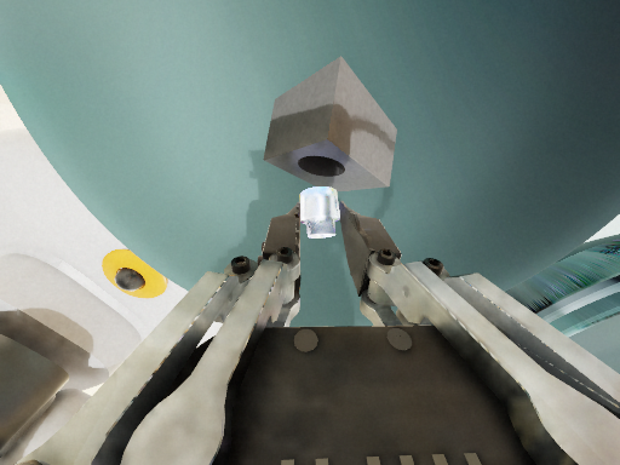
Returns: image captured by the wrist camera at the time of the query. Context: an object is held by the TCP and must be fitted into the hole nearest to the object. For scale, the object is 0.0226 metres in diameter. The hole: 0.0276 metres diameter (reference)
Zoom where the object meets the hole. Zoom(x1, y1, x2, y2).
zoom(270, 140, 400, 270)
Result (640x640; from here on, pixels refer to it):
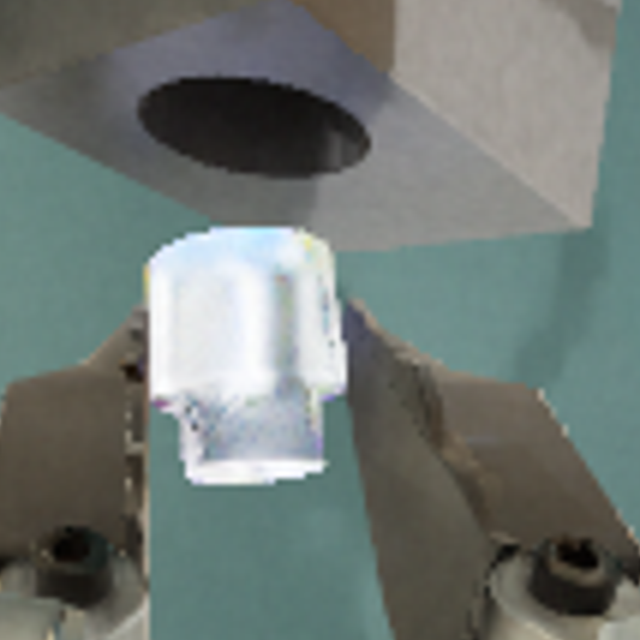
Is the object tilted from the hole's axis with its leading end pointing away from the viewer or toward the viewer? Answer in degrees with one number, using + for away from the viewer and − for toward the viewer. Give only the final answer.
+6
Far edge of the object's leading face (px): [234, 288]
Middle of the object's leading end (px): [237, 256]
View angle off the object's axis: 68°
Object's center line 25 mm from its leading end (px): [254, 461]
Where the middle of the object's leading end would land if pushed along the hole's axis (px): [256, 143]
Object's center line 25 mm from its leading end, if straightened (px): [203, 462]
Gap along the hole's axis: 14 mm
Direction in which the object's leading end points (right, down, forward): [-0.07, -0.98, 0.19]
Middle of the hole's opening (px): [253, 132]
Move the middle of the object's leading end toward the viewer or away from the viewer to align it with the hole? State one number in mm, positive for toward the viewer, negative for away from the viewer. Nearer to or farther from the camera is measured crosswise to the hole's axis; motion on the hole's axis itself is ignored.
+3
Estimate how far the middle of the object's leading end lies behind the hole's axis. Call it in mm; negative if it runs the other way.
+3
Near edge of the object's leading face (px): [241, 218]
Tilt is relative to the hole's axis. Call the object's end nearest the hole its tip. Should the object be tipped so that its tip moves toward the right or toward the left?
Its tip should move toward the right.
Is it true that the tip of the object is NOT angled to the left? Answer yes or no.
no
